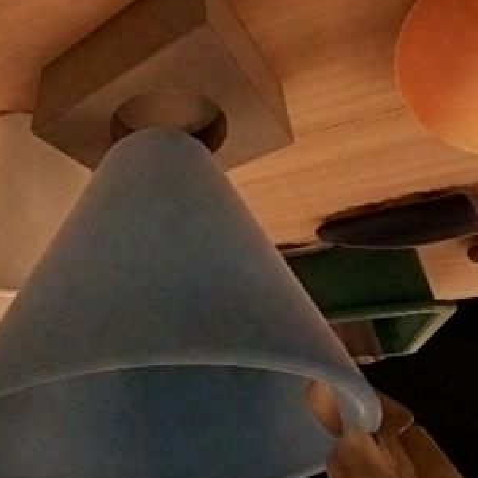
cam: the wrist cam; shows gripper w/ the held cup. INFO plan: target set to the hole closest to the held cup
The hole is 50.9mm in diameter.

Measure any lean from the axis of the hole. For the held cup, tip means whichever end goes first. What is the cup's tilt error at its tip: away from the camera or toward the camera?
The tip is off by 18° away from the camera.

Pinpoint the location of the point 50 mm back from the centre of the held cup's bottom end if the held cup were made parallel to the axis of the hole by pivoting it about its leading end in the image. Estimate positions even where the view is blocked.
[161, 309]

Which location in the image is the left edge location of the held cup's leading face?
[102, 176]

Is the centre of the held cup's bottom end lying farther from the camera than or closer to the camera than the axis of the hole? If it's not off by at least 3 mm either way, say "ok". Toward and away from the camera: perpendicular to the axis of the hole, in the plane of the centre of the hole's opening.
closer

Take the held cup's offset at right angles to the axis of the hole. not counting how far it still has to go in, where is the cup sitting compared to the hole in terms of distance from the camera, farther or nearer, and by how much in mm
nearer, 11.5 mm

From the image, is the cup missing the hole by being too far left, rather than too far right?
Yes

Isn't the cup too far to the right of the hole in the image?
No

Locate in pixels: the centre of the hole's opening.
[168, 133]

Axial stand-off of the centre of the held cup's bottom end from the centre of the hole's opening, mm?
29.9 mm

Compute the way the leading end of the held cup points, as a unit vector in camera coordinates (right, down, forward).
[-0.06, -0.69, 0.73]

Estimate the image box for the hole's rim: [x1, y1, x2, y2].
[108, 88, 227, 167]

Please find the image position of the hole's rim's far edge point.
[169, 167]

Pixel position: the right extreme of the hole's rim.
[227, 132]

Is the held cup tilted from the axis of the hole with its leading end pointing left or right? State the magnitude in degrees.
left, 1°

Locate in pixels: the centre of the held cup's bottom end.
[159, 175]

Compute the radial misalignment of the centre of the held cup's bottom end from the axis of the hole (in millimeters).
12.2 mm
